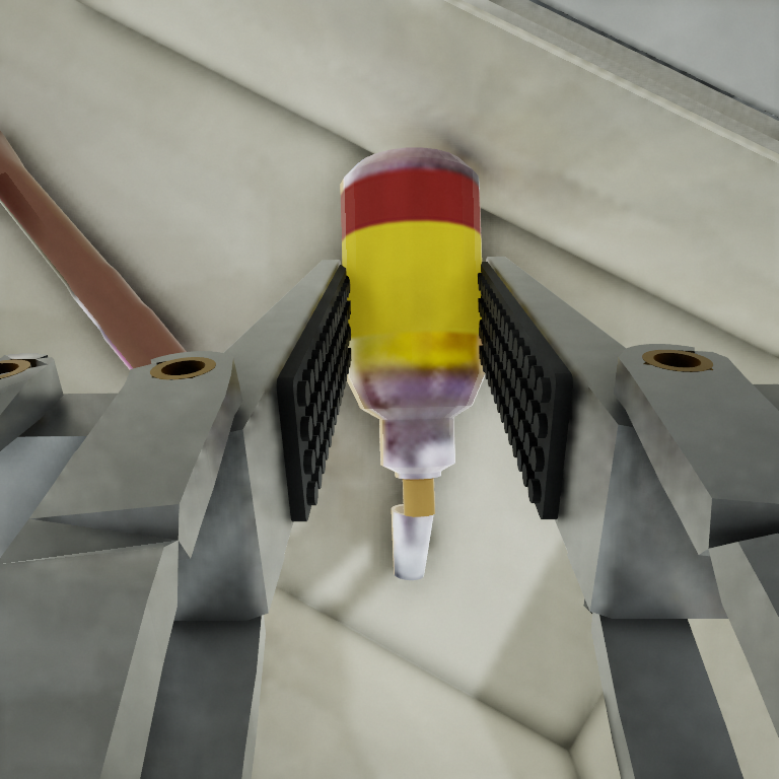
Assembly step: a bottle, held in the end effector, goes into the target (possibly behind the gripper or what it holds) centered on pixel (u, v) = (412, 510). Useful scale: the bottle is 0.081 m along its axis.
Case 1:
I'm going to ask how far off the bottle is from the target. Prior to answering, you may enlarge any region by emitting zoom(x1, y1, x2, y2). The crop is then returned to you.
zoom(340, 380, 530, 570)
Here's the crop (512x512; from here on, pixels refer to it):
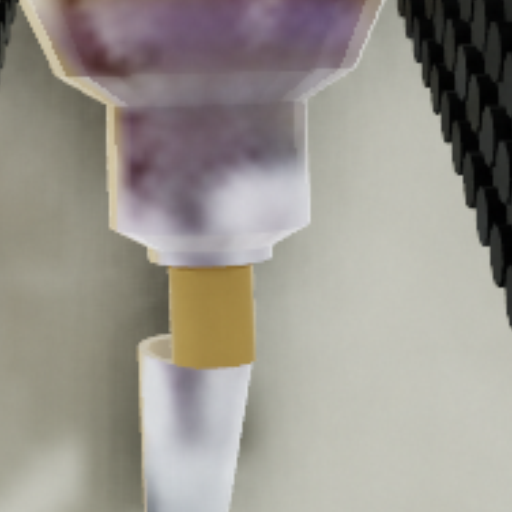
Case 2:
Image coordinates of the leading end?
[213, 360]
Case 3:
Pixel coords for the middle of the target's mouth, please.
[195, 350]
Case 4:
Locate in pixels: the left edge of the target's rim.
[148, 346]
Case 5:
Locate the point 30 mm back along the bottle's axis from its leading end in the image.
[203, 14]
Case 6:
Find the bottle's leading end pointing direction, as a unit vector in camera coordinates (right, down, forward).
[0.03, 1.00, -0.02]
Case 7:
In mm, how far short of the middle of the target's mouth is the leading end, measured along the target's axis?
1.6 mm
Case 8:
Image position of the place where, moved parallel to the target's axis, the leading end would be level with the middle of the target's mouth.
[212, 378]
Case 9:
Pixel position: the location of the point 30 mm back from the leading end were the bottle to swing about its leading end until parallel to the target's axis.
[234, 14]
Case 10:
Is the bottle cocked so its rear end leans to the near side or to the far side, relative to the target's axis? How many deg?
far side, 5°
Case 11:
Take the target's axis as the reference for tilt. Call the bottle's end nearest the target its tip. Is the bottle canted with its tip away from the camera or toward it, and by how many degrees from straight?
Tip toward the camera, 5°
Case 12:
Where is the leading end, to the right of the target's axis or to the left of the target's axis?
right
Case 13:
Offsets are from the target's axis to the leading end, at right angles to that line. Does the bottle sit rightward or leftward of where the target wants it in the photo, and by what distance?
Rightward, 1.7 mm
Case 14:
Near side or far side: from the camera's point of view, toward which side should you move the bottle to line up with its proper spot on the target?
Far side
